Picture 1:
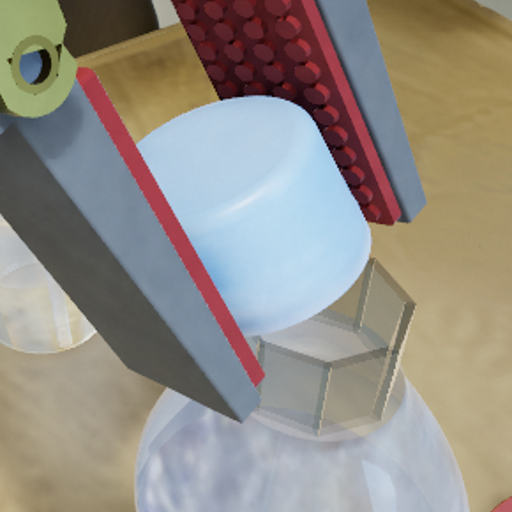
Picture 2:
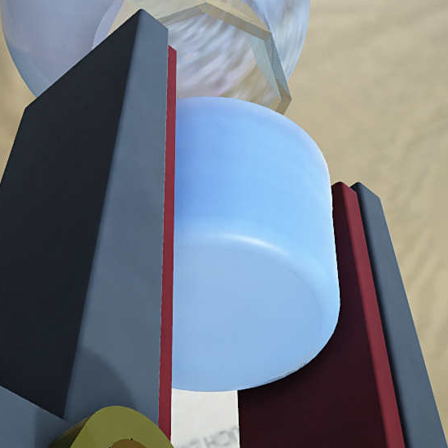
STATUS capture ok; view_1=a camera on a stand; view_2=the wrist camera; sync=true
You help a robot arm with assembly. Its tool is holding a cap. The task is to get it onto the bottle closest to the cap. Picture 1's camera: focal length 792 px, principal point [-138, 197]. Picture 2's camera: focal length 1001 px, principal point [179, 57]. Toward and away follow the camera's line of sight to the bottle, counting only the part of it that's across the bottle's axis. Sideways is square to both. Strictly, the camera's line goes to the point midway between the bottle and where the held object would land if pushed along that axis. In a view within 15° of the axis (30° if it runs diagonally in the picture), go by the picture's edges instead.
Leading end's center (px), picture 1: [258, 265]
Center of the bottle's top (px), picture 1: [317, 300]
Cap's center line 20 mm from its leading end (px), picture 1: [203, 169]
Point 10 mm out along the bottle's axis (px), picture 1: [323, 258]
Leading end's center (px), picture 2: [208, 182]
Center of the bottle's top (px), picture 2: [198, 96]
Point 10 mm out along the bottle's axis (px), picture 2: [208, 119]
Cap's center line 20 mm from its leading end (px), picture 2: [206, 305]
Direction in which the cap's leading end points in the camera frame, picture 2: [0.04, -0.62, 0.78]
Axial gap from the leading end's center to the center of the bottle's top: 9.3 mm
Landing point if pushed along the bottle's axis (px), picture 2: [198, 157]
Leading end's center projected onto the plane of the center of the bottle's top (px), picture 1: [255, 303]
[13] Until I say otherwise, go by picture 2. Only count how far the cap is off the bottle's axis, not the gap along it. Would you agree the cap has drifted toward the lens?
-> No
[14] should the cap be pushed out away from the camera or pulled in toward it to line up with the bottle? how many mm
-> pulled in toward the camera, 8.5 mm
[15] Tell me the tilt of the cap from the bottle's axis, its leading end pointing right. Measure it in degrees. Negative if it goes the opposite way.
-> 16
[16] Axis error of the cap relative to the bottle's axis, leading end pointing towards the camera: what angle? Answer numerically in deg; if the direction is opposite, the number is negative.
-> 18
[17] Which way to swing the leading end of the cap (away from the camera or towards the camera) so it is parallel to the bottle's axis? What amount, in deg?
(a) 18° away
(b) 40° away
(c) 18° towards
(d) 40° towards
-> a
